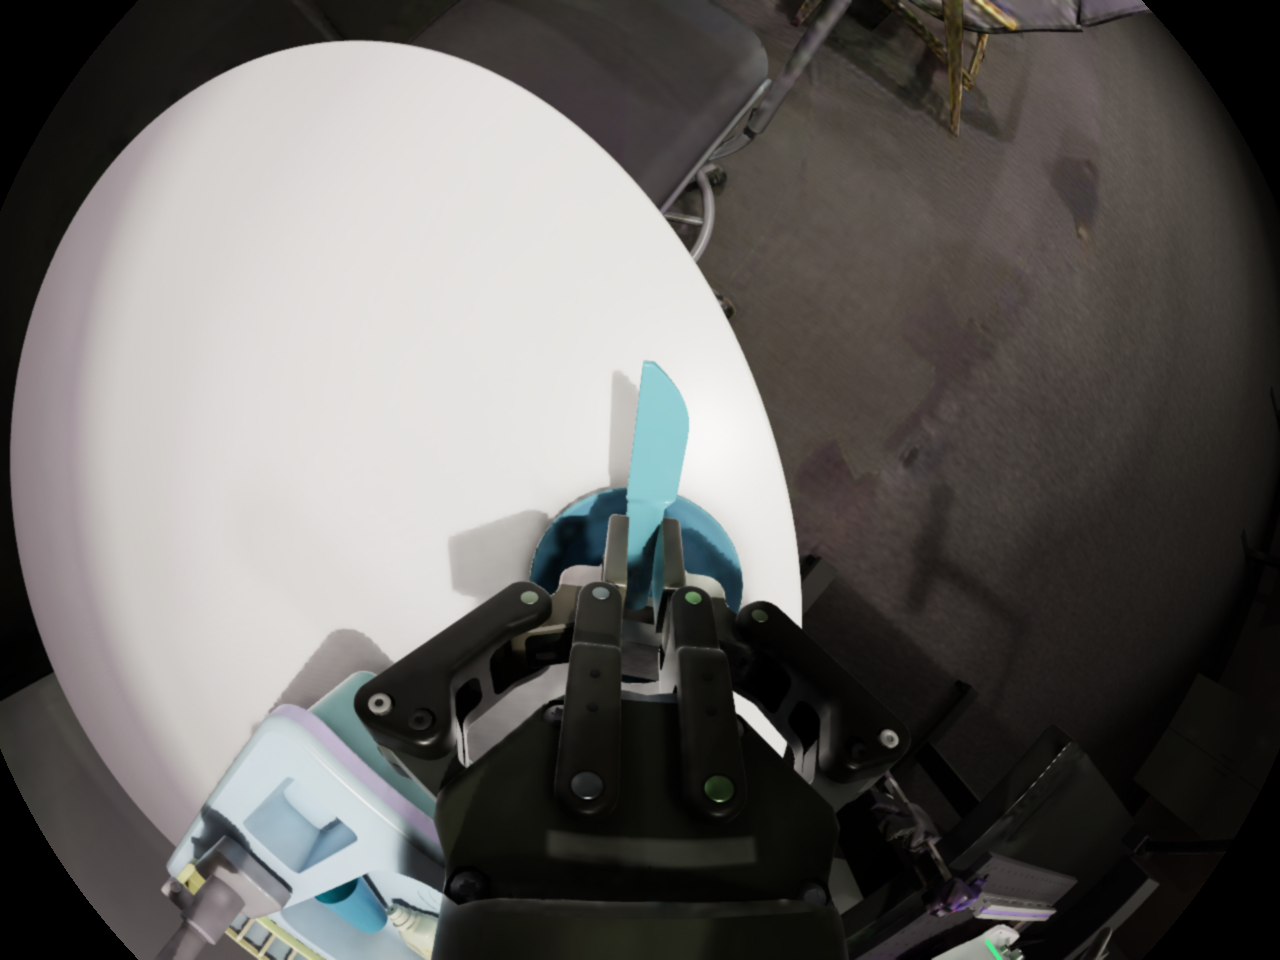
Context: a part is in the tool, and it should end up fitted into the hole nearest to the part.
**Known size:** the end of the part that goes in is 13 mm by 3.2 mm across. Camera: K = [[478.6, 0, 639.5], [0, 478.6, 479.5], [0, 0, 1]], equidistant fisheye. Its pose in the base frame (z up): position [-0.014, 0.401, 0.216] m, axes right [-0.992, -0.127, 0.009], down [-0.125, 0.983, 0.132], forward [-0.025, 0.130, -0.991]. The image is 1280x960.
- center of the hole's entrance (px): (635, 612)
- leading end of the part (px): (630, 607)
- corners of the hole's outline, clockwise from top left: (615, 599), (658, 608), (656, 625), (611, 616)
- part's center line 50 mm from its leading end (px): (644, 512)
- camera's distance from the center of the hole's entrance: 20.2 cm
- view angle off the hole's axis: 35 deg
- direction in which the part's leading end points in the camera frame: [-0.11, 0.82, 0.55]
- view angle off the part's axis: 41 deg
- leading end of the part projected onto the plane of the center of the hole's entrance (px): (630, 611)
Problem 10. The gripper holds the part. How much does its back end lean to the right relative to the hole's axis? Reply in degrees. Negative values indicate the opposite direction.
-1
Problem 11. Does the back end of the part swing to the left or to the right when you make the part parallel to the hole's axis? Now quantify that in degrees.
right, 1 deg
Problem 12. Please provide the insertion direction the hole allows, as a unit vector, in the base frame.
[0.00, 0.85, -0.53]
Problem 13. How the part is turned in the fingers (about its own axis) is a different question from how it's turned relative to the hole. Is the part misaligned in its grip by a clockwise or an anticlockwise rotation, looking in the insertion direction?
Clockwise
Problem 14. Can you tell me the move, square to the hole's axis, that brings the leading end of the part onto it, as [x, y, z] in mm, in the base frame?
[-2.2, 0.1, 0.1]
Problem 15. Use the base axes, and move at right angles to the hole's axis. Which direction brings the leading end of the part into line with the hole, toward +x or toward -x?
-x
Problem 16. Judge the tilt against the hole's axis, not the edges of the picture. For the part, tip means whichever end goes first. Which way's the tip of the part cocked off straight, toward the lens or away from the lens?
Toward
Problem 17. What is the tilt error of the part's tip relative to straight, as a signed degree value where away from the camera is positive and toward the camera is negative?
-6°
